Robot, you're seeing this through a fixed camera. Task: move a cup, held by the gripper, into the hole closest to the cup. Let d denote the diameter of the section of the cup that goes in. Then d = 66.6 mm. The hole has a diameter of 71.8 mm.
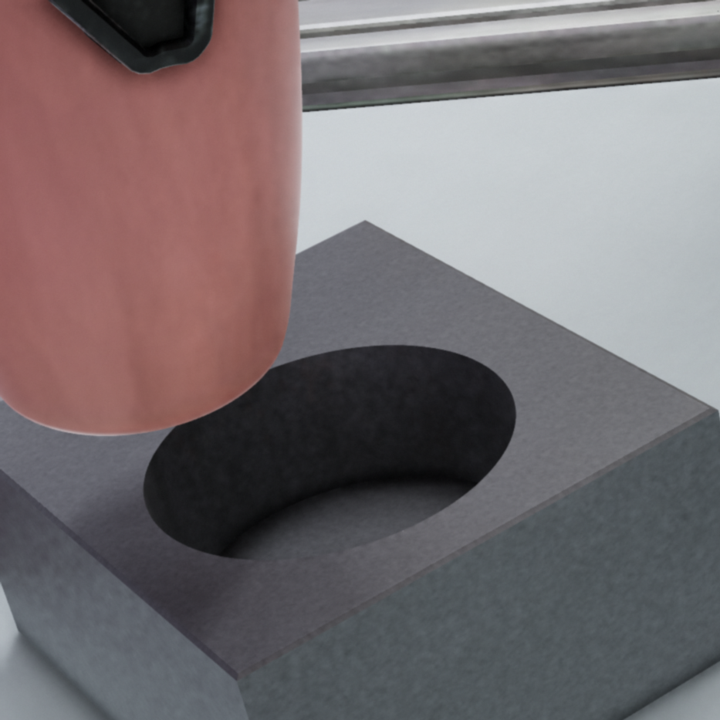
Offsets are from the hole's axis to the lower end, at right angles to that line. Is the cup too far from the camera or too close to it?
Too close to the camera, by 5.1 mm.
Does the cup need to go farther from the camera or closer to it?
Farther from the camera, by 5.1 mm.
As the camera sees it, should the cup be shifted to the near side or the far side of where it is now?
the far side
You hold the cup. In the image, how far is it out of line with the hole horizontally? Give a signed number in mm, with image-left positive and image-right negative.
+28.2 mm
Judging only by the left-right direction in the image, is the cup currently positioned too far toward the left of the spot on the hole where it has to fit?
Yes
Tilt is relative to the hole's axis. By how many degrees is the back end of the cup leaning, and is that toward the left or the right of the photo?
5°, toward the right.
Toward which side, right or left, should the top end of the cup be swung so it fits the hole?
left
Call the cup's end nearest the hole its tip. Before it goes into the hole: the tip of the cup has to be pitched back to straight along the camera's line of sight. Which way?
Toward the lens
